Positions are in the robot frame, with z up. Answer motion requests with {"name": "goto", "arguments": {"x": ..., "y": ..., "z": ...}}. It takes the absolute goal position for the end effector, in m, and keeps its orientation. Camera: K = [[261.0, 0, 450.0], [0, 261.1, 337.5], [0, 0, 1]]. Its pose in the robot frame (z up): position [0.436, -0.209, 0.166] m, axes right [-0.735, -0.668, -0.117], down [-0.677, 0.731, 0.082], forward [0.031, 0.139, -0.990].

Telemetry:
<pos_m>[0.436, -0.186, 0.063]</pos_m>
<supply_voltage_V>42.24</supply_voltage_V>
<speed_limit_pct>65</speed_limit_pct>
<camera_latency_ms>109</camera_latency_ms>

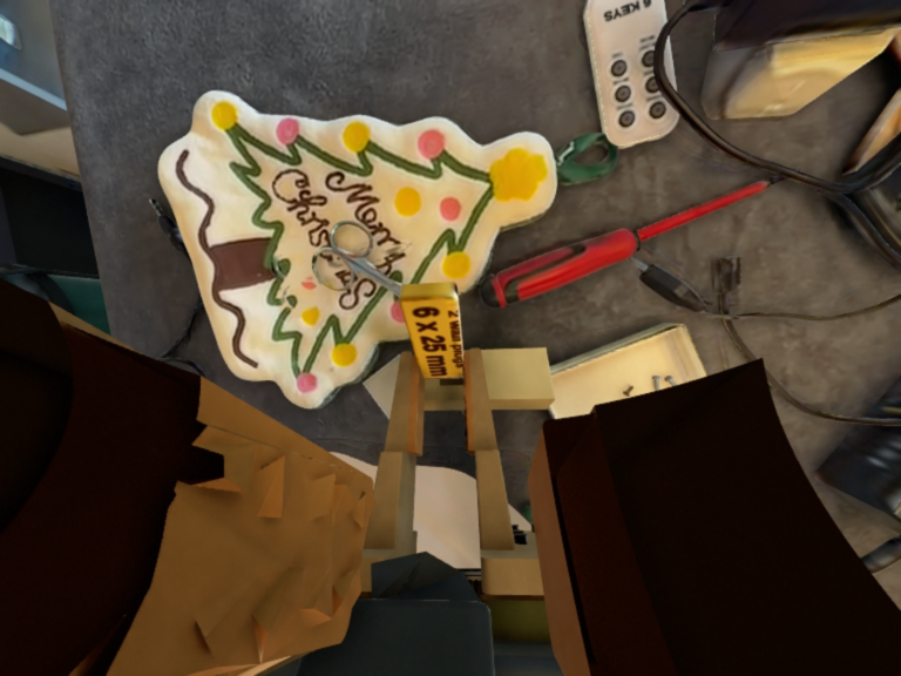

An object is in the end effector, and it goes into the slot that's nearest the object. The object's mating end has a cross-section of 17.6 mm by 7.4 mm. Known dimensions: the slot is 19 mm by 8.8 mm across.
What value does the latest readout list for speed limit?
65%
